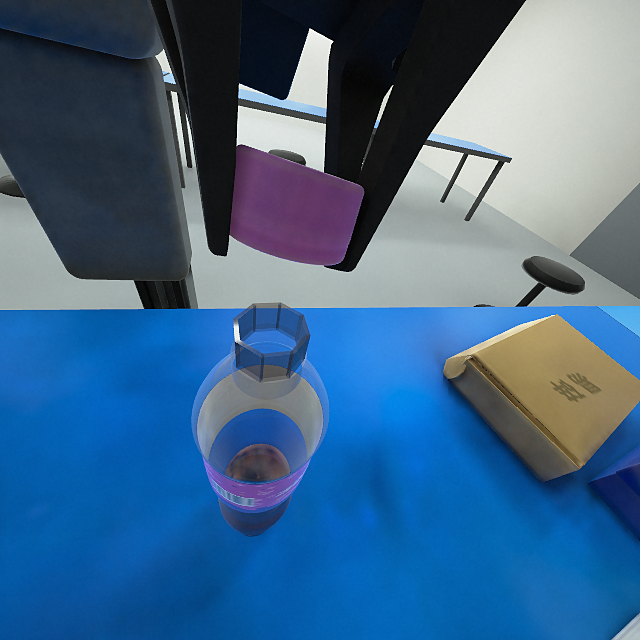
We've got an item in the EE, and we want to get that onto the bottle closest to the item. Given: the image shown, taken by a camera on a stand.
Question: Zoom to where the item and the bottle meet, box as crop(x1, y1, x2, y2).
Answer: crop(120, 110, 470, 460)
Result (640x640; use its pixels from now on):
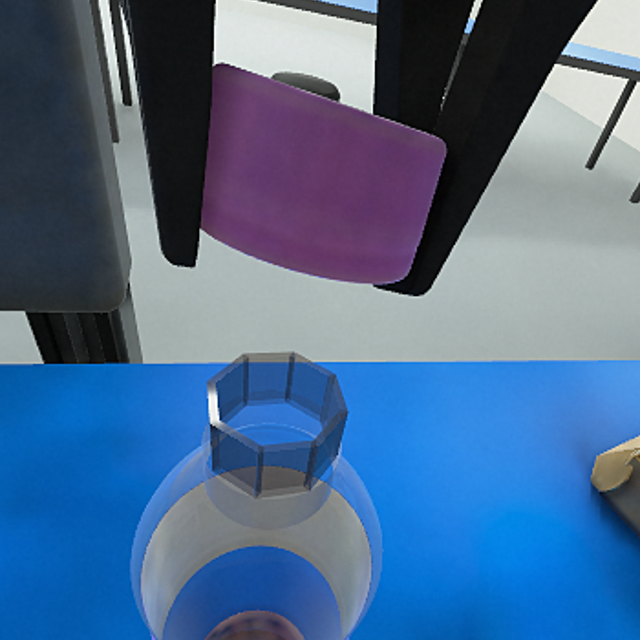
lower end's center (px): (304, 239)
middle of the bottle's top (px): (278, 396)
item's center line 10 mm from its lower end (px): (322, 162)
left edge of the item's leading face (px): (191, 207)
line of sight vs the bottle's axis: 43.6°
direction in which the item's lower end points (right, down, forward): [-0.29, 0.83, 0.48]
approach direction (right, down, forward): [-0.19, 0.70, 0.68]
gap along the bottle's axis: 28.5 mm
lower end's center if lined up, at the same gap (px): (292, 249)
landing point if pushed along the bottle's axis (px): (288, 384)
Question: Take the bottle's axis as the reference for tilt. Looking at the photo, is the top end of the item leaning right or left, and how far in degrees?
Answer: Right, 6.6°
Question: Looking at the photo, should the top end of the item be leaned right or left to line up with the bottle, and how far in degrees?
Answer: Left, 6.6°
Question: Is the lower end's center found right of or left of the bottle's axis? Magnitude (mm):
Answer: right, 1.5 mm
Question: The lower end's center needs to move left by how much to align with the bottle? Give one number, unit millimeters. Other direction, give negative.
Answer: 1.5
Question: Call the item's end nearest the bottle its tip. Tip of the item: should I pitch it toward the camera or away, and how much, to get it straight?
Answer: Away, 13.1°
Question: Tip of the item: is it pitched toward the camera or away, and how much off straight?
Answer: Toward, 13.1°
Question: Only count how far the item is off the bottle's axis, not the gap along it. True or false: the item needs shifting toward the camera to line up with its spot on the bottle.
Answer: True
